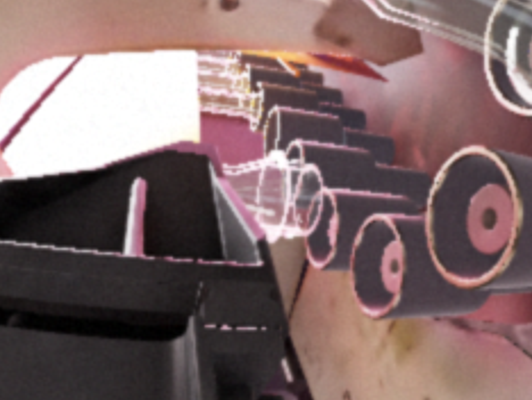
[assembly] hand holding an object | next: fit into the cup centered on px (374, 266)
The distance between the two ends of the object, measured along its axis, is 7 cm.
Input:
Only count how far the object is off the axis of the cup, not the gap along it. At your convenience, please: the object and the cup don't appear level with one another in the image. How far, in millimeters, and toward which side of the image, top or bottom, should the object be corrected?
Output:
Toward the bottom, 22.0 mm

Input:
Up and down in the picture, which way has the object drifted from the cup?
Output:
Up

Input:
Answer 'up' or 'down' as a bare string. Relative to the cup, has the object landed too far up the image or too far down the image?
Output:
up
